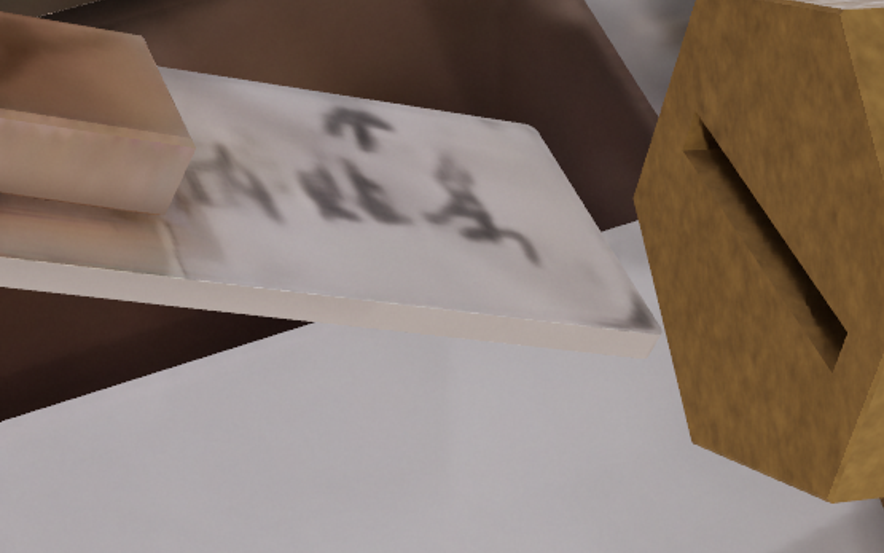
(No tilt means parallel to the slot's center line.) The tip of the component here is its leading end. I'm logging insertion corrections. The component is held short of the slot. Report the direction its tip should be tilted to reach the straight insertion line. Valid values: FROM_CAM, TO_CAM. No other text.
TO_CAM

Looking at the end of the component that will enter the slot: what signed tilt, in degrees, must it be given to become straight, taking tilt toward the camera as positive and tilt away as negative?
7.6°

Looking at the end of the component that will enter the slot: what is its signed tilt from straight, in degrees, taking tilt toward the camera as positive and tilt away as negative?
-7.6°

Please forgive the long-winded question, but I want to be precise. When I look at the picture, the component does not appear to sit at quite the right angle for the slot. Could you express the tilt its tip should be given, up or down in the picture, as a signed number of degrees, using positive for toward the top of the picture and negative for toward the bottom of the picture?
+10.3°

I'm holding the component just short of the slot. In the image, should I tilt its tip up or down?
Up

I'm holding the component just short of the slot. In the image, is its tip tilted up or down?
Down

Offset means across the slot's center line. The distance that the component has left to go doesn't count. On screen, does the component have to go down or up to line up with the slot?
Down

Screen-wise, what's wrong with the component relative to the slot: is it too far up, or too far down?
It's too far up on the screen.

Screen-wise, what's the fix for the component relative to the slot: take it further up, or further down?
Take it further down on the screen.
